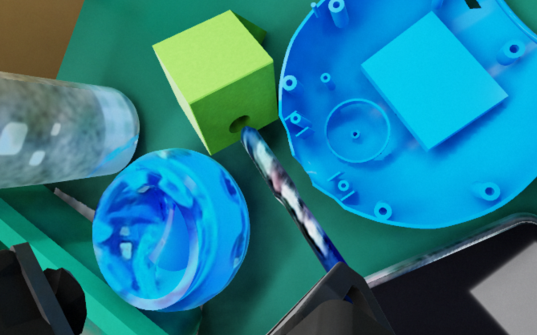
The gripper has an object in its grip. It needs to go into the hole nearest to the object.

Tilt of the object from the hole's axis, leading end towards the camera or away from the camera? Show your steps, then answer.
Leading end at [244, 129]
50 mm back along its center line: [284, 189]
If it were straight, that would be at [288, 191]
The difference has a component of 3.3 px towards the camera
At about 0.64 px/mm, that's 3.3 / 0.64 = 5.2 mm
Its rear end leans asin(5.2 / 50) = 6° that way, so its leading end points away from the camera
=> away
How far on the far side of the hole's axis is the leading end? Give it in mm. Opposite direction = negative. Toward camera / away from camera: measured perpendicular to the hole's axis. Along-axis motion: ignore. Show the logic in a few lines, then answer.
Leading end at [244, 129], hole at [239, 124]
Gap along the axis ≈ 2.6 mm
Pushed straight in, it lands at [242, 126]
Its miss has a component of 3.3 px away from the camera
Scale that way ≈ 0.87 px/mm
Offset = 3.3 / 0.87 = 3.8 mm
=> 3.8
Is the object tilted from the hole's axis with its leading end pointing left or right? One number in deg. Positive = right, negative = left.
1
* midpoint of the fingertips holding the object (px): [342, 278]
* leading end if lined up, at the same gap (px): [241, 127]
